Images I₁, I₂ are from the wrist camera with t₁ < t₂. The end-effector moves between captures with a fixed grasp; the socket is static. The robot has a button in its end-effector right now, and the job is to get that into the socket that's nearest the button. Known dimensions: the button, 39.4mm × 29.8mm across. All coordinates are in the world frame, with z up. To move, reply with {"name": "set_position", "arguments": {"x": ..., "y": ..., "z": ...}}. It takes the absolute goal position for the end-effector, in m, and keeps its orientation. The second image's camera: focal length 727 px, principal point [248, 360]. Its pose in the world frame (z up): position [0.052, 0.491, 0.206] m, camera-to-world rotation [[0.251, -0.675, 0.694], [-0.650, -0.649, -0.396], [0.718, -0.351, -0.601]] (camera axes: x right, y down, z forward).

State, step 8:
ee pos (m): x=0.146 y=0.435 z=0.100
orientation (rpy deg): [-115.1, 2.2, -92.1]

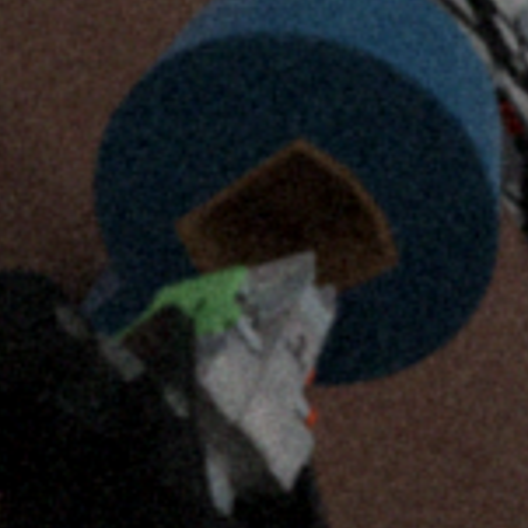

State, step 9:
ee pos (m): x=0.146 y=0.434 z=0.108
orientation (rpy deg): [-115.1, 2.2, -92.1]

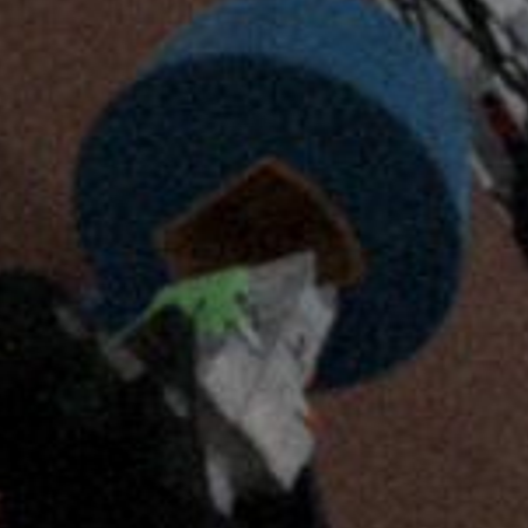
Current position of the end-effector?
x=0.146 y=0.434 z=0.108
